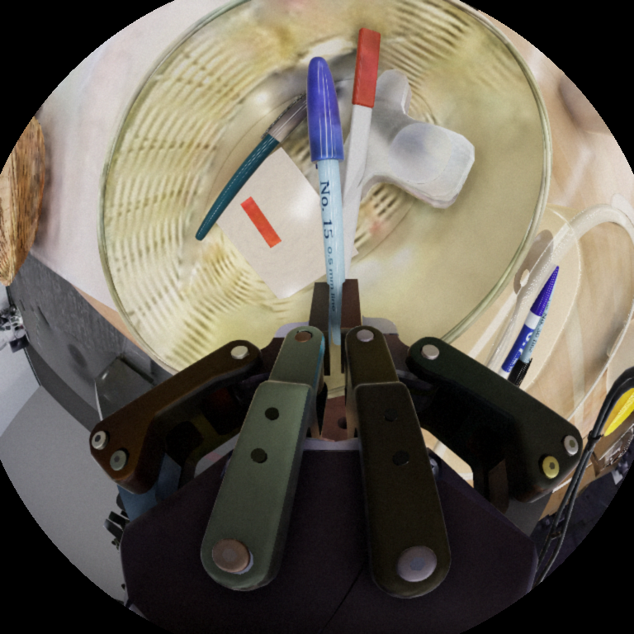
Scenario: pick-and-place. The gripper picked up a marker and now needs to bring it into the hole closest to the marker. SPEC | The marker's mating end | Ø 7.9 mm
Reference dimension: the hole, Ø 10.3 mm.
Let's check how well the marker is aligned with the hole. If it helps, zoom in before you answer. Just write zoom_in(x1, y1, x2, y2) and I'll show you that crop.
zoom_in(260, 270, 450, 460)
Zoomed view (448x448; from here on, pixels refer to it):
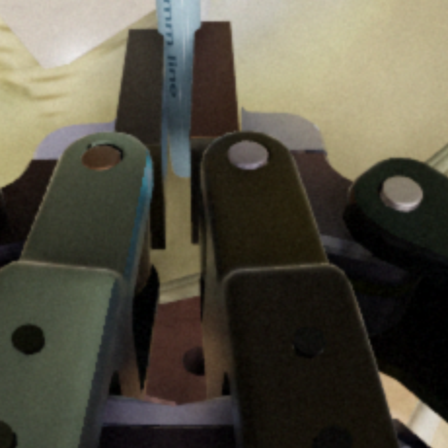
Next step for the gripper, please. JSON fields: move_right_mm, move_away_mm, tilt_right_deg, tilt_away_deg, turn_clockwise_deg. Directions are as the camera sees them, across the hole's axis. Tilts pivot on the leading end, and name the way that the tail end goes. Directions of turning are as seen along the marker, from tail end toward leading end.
{"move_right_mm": 8.3, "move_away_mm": -1.0, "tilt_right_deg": 5, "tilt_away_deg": -3, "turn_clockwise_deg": 0}
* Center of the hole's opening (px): [200, 360]
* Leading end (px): [186, 172]
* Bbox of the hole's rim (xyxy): [182, 346, 217, 375]
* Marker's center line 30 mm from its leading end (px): [180, 38]
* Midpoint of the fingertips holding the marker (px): [182, 74]
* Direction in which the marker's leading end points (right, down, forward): [0.07, 0.90, 0.44]
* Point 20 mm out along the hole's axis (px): [206, 318]
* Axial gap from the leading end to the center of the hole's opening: 66.4 mm
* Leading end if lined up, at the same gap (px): [224, 178]
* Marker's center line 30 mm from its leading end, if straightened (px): [193, 42]
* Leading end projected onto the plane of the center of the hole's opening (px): [171, 355]
